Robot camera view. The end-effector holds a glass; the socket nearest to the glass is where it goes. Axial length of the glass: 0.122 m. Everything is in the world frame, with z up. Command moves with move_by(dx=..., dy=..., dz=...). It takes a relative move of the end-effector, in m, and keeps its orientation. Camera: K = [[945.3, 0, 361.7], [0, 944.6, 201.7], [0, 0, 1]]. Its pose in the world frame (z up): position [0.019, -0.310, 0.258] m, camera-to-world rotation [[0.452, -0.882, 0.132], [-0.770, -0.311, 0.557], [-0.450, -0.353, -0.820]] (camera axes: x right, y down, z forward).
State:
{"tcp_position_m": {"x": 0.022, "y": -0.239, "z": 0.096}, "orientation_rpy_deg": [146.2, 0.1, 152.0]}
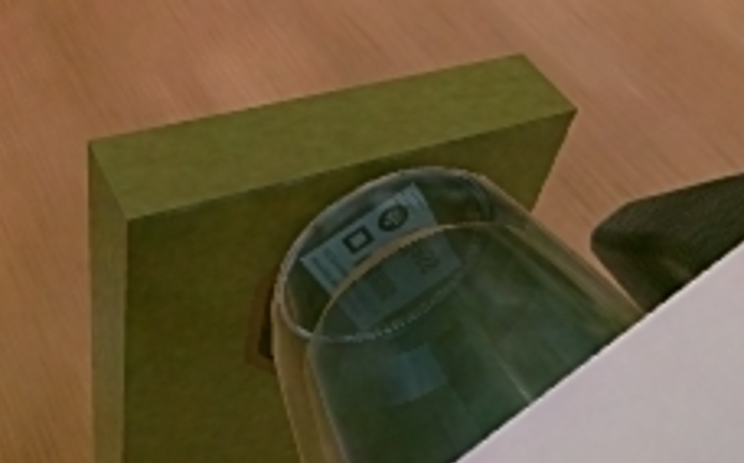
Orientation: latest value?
[146.2, 0.1, 152.0]
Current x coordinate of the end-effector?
0.022 m
